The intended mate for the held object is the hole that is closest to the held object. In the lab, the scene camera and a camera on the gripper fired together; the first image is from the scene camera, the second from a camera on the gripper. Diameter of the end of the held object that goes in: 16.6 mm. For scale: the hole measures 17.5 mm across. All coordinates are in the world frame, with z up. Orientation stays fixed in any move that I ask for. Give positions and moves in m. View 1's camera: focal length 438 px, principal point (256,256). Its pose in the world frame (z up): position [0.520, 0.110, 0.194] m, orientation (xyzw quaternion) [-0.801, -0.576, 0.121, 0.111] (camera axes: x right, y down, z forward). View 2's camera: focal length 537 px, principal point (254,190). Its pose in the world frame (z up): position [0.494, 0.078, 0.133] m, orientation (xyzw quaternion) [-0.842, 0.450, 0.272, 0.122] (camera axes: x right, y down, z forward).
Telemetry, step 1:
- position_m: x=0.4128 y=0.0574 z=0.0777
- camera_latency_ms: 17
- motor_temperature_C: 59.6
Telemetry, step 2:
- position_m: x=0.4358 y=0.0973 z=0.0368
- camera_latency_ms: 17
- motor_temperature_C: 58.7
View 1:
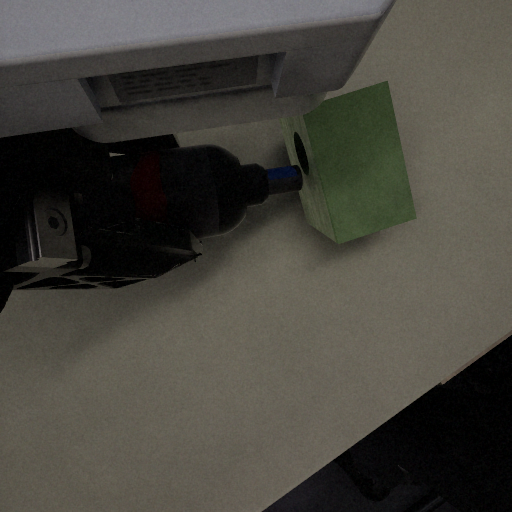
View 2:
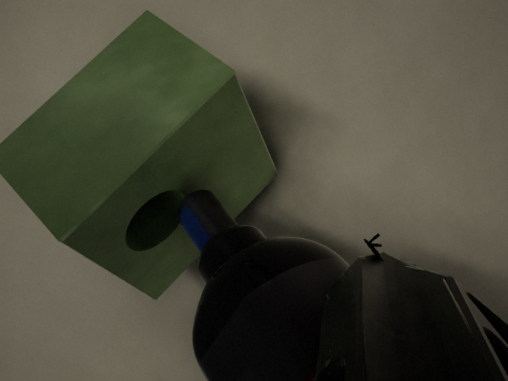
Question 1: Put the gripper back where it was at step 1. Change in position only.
x=-0.0230 y=-0.0399 z=0.0409
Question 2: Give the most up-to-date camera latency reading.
17 ms
